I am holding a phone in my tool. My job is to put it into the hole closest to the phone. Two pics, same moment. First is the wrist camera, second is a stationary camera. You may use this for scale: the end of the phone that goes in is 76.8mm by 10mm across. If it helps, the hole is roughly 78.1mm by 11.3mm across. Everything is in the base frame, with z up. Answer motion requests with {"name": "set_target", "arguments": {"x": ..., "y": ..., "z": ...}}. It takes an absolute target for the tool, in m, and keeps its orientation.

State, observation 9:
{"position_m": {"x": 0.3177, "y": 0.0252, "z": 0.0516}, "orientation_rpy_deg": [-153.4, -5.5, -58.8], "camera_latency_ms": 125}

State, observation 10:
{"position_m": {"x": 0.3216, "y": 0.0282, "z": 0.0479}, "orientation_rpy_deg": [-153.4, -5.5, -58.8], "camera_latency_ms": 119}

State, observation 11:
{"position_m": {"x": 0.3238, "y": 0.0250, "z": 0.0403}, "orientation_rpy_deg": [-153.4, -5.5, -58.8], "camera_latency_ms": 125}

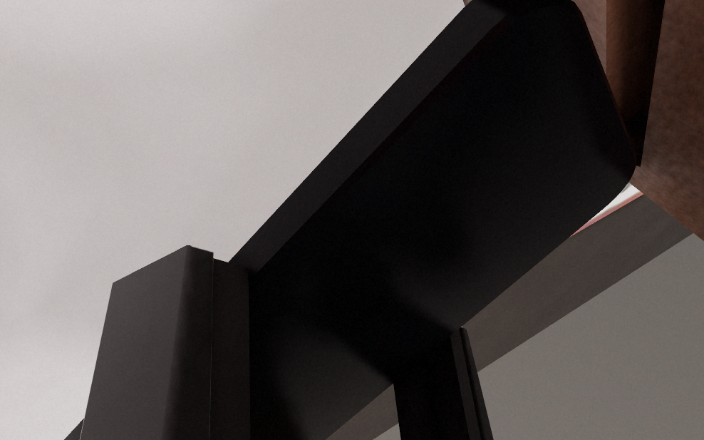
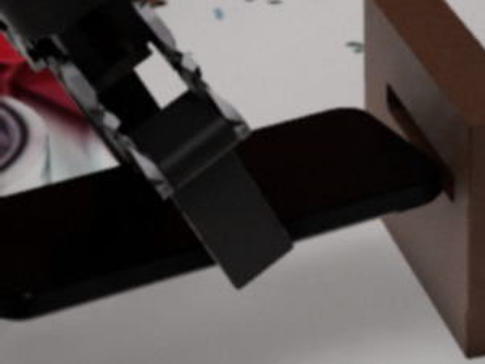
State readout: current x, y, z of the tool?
{"x": 0.3238, "y": 0.0250, "z": 0.0403}
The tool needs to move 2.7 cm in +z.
{"name": "set_target", "arguments": {"x": 0.3238, "y": 0.0250, "z": 0.0673}}
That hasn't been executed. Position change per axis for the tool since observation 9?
{"x": 0.0061, "y": -0.0002, "z": -0.0113}
